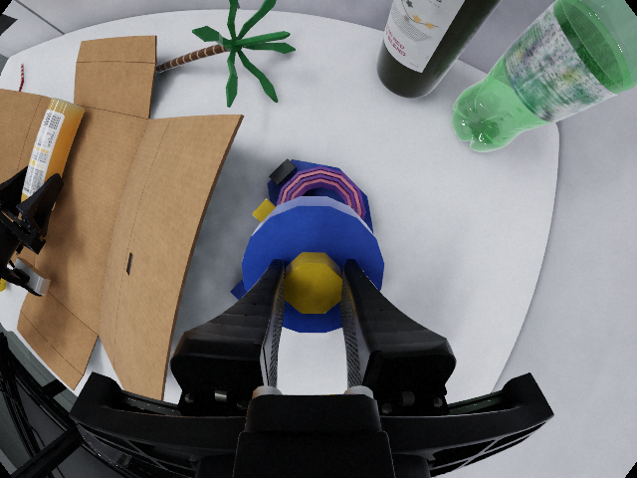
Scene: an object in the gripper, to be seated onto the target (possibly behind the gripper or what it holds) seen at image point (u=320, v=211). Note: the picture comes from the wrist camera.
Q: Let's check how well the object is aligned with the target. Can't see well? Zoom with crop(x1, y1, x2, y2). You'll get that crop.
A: crop(160, 80, 480, 400)
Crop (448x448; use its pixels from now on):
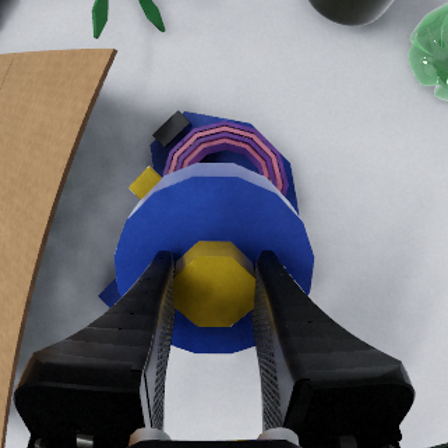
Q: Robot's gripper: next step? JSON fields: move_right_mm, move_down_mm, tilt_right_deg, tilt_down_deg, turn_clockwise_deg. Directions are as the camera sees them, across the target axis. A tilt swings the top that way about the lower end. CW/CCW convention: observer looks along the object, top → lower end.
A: {"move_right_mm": 3.3, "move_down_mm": -28.1, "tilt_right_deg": -3, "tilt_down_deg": -17, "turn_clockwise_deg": 0}
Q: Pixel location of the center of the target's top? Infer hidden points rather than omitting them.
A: (224, 183)
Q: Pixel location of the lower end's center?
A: (214, 246)
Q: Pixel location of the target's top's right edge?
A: (288, 183)
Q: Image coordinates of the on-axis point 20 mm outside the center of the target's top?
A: (222, 180)
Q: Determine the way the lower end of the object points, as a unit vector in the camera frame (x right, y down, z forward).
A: [-0.02, -0.32, 0.95]
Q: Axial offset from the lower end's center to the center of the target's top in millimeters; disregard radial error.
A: Can't tell exactly when looking along the axis: probably 26 to 45 mm. A side view would settle it.
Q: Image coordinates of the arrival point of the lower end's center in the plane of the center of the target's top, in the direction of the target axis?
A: (217, 240)
